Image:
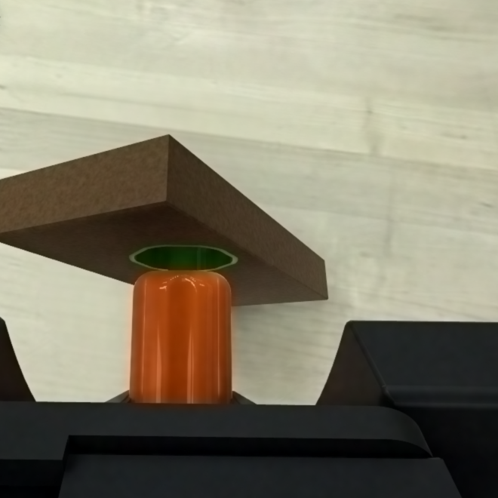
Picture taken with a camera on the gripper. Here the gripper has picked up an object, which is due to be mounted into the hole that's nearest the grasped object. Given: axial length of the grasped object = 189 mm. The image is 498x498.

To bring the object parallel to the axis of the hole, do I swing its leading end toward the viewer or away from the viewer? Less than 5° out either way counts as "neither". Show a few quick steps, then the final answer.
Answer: If it were straight, the object would be seen about 77° from end-on
It's seen about 88° from end-on
Its tail end leans 88 - 77 = 11° away from the viewer, so its leading end points toward the viewer
Answer: away
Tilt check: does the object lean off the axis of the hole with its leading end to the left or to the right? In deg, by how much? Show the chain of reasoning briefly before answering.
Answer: Leading end at [182, 271]
30 mm back along its center line: [180, 377]
If it were straight, that would be at [179, 379]
The difference has a component of 1.1 px to the right
At about 3.54 px/mm, that's 1.1 / 3.54 = 0.3 mm
Its tail end leans asin(0.3 / 30) = 1° that way, so its leading end points to the left
Answer: 1° left
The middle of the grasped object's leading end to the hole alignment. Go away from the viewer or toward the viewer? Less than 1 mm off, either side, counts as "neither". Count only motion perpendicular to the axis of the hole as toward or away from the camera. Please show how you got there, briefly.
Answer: Leading end at [182, 271], hole at [183, 259]
Gap along the axis ≈ 8.9 mm
Pushed straight in, it lands at [183, 242]
Its miss has a component of 16.4 px toward the viewer
Scale that way ≈ 0.81 px/mm
Offset = 16.4 / 0.81 = 20.2 mm
Answer: away
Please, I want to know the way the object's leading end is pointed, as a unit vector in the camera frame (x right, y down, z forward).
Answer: [0.01, -0.97, 0.25]
